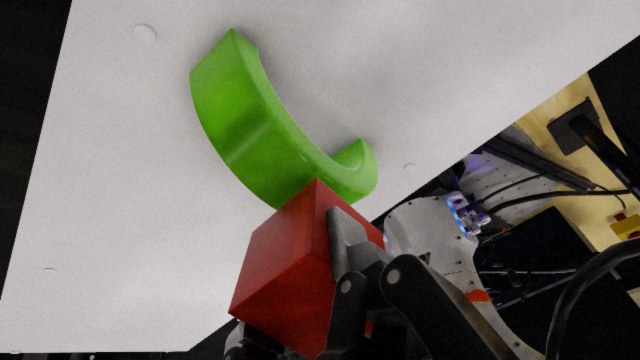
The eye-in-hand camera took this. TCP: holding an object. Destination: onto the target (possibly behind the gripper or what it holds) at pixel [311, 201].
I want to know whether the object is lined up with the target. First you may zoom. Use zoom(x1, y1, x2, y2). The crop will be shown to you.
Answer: zoom(180, 100, 440, 360)
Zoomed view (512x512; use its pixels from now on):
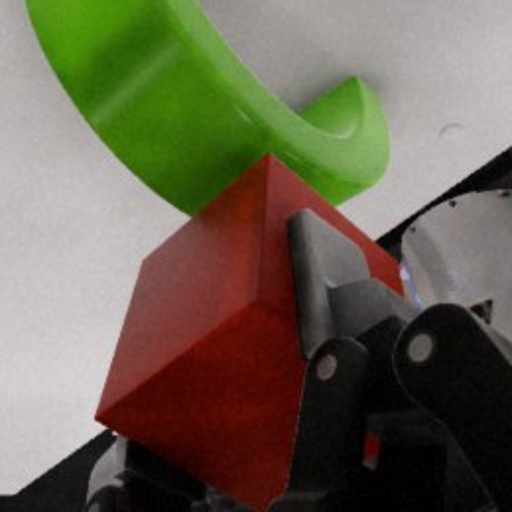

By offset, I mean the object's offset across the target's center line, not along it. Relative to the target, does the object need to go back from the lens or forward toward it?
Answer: Forward toward the lens, 2 mm.

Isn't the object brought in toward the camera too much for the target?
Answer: No

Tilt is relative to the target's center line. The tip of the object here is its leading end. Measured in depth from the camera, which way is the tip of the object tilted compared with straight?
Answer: Away from the camera

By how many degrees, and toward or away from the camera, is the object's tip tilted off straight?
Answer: 21 degrees, away from the camera.

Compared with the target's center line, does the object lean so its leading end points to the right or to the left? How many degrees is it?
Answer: right, 8 degrees

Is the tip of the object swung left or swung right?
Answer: It's swung right.

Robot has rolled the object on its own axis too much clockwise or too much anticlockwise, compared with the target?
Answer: anticlockwise

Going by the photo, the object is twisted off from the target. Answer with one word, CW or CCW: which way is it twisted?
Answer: CCW

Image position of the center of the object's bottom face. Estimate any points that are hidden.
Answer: (269, 260)

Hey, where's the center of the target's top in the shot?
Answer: (258, 198)

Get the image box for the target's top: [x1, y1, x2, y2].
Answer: [180, 147, 337, 241]

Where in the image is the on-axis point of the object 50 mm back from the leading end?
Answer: (264, 417)

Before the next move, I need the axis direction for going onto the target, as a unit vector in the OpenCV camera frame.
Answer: [-0.16, -0.78, 0.61]

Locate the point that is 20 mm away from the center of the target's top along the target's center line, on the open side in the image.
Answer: (269, 258)

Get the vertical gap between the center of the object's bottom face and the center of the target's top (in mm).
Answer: 20 mm

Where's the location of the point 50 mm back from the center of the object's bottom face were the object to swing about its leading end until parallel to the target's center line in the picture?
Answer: (304, 450)

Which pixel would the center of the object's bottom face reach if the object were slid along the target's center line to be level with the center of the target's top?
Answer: (259, 202)
